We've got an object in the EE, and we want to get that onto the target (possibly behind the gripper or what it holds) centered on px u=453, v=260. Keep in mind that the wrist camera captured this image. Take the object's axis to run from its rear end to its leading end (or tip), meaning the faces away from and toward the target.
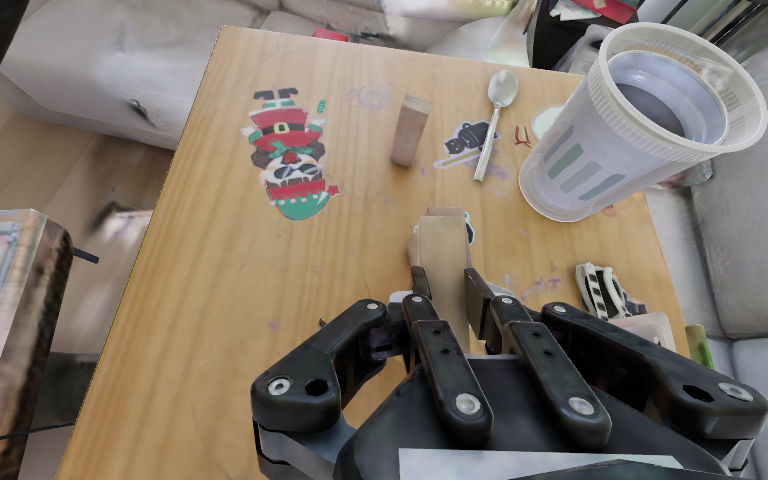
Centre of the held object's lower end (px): [439, 286]
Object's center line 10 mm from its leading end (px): [442, 284]
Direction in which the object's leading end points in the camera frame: [0.01, 0.26, 0.96]
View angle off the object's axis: 11.4 degrees
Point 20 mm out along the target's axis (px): [464, 249]
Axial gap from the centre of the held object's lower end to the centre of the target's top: 7.7 mm
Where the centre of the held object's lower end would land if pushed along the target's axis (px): [435, 289]

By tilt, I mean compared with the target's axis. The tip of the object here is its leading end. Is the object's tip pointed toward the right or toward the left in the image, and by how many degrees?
Toward the right, 7.3°

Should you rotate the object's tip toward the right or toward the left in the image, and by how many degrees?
Toward the left, 7.3°

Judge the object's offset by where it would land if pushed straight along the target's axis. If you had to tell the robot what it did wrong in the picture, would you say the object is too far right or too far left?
I'd say it's too far left.

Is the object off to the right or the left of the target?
It's off to the left.

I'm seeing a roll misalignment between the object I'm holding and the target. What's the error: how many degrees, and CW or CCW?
3.7° CW

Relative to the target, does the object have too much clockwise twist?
Yes.

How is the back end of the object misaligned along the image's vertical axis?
Tilted down

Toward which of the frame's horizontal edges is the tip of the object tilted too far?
Toward the top edge

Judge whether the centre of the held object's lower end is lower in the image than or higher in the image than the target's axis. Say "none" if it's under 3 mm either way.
Lower
